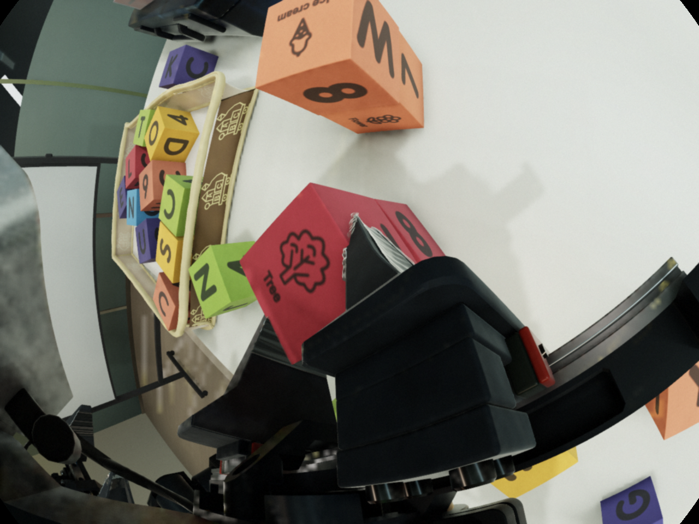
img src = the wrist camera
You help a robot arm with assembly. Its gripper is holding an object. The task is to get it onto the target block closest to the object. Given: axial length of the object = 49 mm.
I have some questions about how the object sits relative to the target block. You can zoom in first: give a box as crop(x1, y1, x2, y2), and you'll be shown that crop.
crop(240, 130, 510, 400)
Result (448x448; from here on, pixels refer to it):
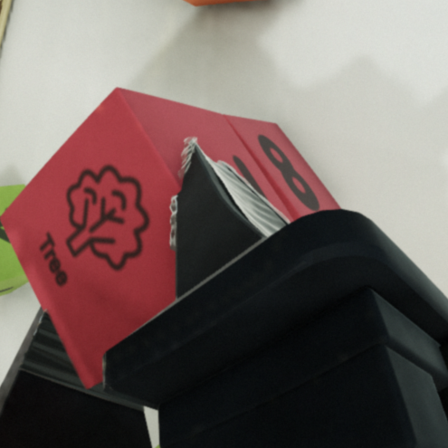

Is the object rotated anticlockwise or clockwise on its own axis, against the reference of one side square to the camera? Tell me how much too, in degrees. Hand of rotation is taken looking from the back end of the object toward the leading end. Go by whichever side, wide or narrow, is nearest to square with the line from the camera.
24 deg anticlockwise
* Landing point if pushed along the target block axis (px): (212, 227)
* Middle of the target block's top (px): (213, 227)
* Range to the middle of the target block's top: 14.8 cm
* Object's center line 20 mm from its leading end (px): (169, 235)
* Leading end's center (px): (205, 229)

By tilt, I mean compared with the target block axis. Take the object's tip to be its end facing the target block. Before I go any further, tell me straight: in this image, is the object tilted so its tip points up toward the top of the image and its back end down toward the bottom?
No

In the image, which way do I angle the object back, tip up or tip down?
Tip up
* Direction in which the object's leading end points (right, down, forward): [0.51, -0.07, 0.85]
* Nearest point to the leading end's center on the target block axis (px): (206, 229)
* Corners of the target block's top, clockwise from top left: (121, 210), (222, 112), (324, 247), (203, 332)
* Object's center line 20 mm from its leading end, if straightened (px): (170, 240)
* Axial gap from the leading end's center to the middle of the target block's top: 4.6 mm

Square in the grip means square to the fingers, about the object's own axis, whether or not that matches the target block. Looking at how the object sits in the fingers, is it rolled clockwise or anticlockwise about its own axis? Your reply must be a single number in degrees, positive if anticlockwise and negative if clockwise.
-2

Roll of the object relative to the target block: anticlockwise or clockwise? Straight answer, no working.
Clockwise
